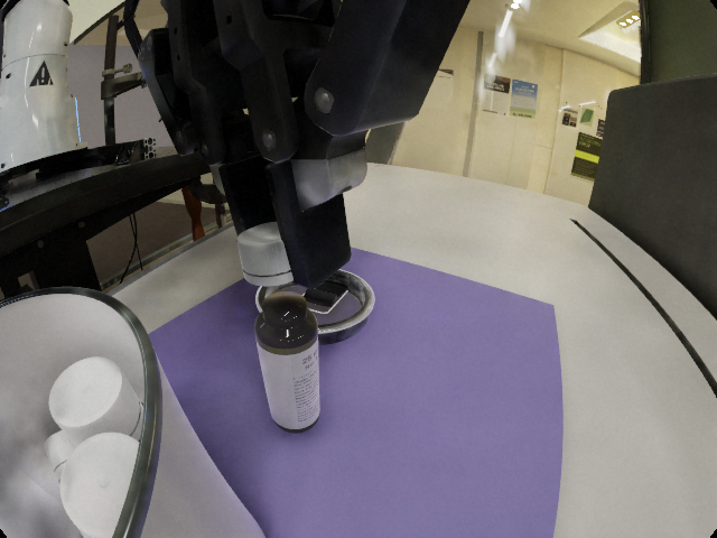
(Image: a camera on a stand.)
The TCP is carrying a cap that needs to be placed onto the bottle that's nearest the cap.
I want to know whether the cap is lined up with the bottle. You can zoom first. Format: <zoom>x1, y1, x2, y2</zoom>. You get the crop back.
<zoom>160, 190, 330, 360</zoom>
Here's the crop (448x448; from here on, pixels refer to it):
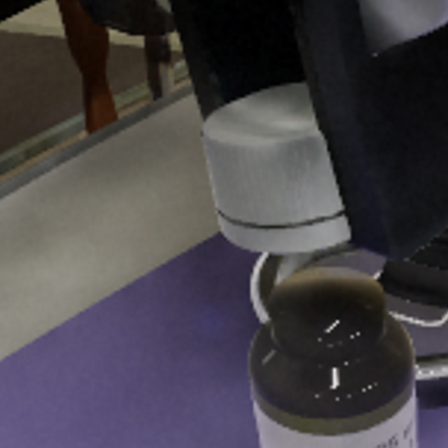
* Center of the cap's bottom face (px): (306, 211)
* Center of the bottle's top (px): (326, 297)
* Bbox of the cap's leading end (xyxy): [221, 174, 392, 255]
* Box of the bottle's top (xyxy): [269, 266, 384, 332]
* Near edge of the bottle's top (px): (329, 333)
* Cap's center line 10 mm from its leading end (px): (292, 135)
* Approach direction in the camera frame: [-0.07, 0.89, 0.46]
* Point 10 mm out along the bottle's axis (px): (322, 233)
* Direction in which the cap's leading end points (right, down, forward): [0.05, 0.89, 0.45]
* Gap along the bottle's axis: 15 mm
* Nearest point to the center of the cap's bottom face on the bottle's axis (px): (320, 200)
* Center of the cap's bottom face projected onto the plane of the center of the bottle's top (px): (313, 309)
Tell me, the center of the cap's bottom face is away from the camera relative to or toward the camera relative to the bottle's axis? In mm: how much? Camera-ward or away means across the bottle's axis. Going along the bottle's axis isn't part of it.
Toward, 3 mm
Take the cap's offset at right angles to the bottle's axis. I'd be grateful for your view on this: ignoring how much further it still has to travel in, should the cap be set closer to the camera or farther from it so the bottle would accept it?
farther
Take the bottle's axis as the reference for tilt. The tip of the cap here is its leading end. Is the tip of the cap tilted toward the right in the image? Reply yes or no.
yes
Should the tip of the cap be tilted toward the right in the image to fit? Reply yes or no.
no
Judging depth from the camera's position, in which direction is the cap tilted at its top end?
Away from the camera's position
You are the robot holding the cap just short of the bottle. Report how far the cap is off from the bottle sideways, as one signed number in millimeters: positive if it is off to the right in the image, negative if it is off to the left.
-2 mm
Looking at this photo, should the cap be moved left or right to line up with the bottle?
It should be moved right.
